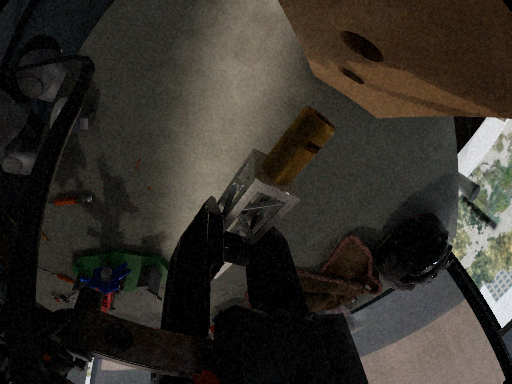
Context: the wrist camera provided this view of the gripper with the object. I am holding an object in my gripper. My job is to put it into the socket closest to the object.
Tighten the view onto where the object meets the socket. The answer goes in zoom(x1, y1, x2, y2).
zoom(170, 0, 480, 310)
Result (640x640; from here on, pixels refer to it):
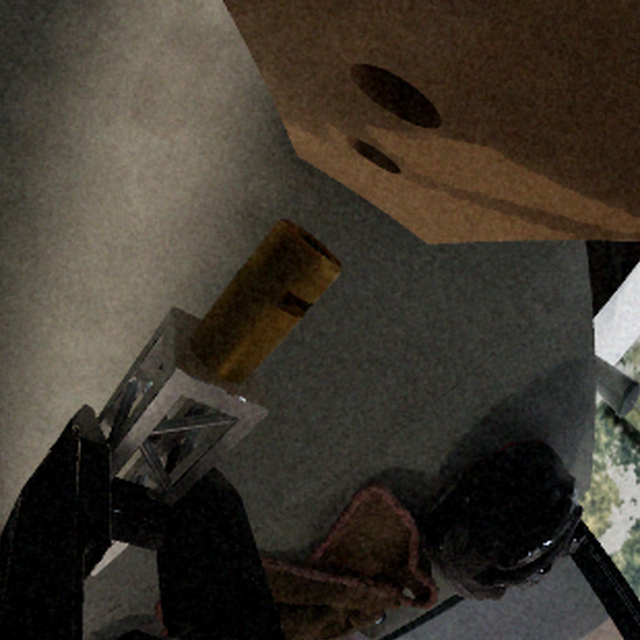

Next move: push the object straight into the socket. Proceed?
Not yet. Swing the object's rear end 6 degrees to the right and 8 degrees nearer to the camera, pivoting on its leading end. Shift the object 0.16 cm to the left and 0.18 cm nearer to the camera. Then guide it straight in.

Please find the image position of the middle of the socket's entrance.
(395, 96)

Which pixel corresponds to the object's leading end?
(313, 242)

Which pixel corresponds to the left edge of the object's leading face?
(280, 216)

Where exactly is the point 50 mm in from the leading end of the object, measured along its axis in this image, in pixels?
(170, 415)

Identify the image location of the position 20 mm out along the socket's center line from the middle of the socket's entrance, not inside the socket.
(340, 183)

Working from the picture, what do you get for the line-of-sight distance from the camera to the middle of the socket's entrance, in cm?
8.6 cm

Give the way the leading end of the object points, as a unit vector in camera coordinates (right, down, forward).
[0.52, -0.64, -0.57]

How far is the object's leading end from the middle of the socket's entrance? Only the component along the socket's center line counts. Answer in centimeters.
3.16 cm

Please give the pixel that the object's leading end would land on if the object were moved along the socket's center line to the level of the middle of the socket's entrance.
(401, 104)
